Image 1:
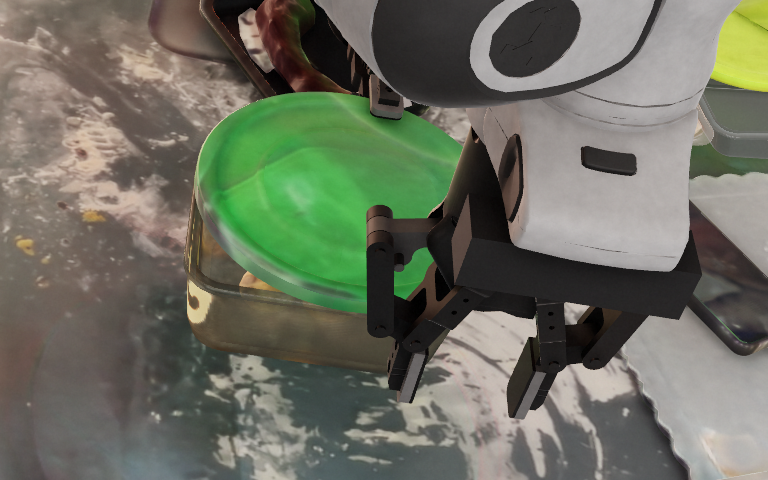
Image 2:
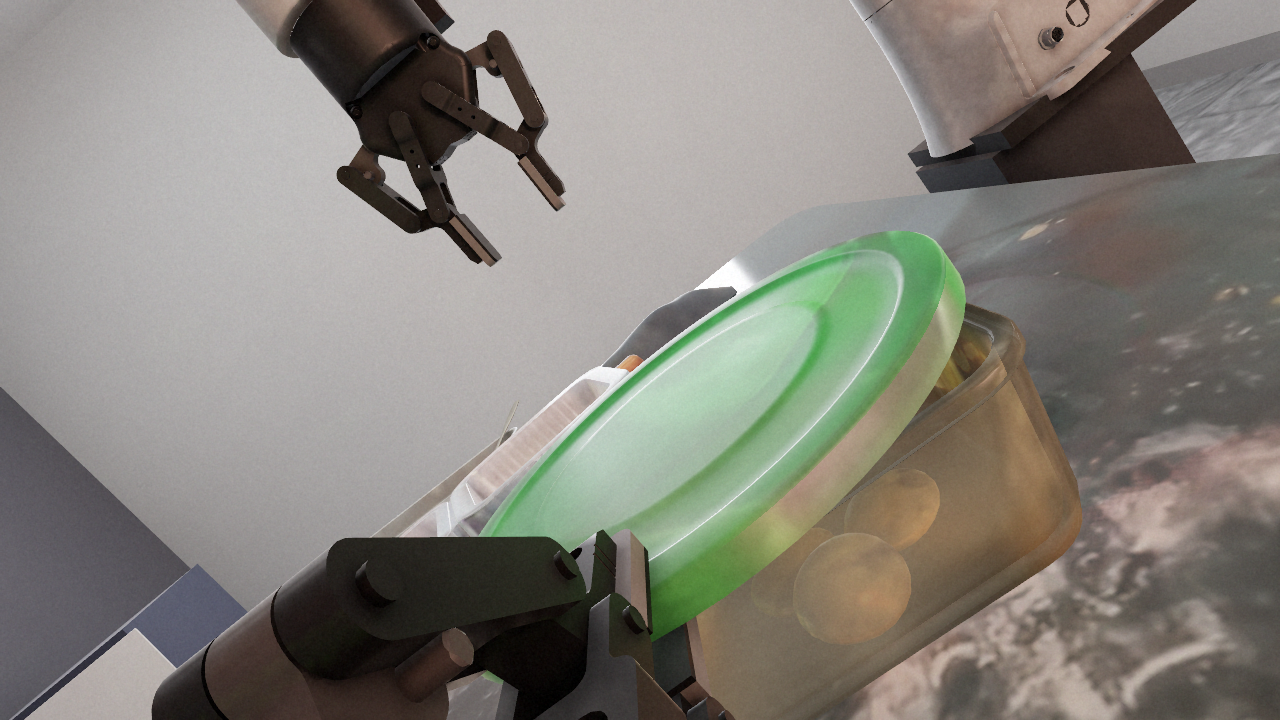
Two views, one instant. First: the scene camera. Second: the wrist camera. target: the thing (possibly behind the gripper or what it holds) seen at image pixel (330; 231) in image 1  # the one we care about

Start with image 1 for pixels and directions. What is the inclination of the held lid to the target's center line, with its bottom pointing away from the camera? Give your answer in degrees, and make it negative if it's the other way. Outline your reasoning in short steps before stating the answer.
If it were straight, the held lid would be seen about 49° from end-on
It's seen about 50° from end-on
Its tail end leans 50 - 49 = 1° away from the camera, so its bottom points towards the camera
Answer: -1

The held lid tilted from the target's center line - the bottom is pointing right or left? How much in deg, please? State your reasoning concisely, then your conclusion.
Bottom at (348, 201)
10 mm back along its center line: (351, 189)
If it were straight, that would be at (351, 189)
The difference has a component of 0.0 px left
At about 1.58 px/mm, that's 0.0 / 1.58 = 0.0 mm
Its tail end leans asin(0.0 / 10) = 0° that way
Answer: 0°

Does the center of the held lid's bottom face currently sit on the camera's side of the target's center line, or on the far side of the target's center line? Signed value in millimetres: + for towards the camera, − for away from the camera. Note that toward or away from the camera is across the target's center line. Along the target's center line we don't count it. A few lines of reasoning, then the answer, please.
Image 1: bottom at (348, 201), target at (330, 231)
Image 2: bottom at (690, 436), target at (735, 447)
Let g be the gap along the axis, d the offset away from image 1's camera, and s the offset to the right in image 1
s ≈ 6.1 mm
In image 1 it looks 21.8 mm out along the axis: 0.74 g + 0.67 d = 21.8
In image 2 it looks 12.5 mm out along the axis: 0.94 g - 0.34 d + 0.1 s = 12.5
Solving: g = 17.4 mm, d = 13.3 mm
Answer: -13.3

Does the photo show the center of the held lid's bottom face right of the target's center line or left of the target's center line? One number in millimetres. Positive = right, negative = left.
+6.1
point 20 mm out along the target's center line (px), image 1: (336, 208)
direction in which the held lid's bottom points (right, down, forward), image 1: [-0.22, 0.72, 0.66]
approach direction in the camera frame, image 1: [-0.22, 0.71, 0.67]
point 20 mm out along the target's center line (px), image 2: (701, 405)
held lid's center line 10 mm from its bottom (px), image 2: (672, 414)
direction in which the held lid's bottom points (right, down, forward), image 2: [0.62, 0.76, 0.19]
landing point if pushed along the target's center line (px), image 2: (721, 473)
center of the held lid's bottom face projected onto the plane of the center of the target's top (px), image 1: (343, 220)

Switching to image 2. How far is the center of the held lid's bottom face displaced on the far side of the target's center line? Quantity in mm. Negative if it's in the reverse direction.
-10.7

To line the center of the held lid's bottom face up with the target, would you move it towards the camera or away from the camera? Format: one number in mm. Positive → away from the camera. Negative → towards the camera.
+10.7
